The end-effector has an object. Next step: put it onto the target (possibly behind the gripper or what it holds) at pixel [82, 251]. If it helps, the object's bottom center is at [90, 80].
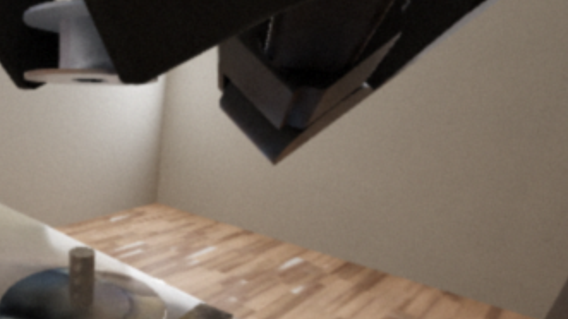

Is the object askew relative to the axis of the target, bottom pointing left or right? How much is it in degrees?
1 degree left
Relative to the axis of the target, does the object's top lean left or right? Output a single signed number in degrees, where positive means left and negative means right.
-1
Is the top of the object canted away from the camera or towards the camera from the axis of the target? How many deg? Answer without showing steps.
4 degrees away
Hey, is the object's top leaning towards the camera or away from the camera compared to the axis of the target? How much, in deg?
4 degrees away
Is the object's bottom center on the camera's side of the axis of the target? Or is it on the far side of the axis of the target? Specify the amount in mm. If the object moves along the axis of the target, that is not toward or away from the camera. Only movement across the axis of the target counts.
7.9 mm to the camera's side
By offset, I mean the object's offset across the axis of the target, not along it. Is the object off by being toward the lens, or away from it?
Toward the lens, 7.9 mm.
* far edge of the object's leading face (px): [90, 85]
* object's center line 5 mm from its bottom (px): [91, 45]
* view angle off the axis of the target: 66 degrees
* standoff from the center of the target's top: 33.2 mm
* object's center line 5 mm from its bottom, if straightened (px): [91, 45]
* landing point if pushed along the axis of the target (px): [87, 268]
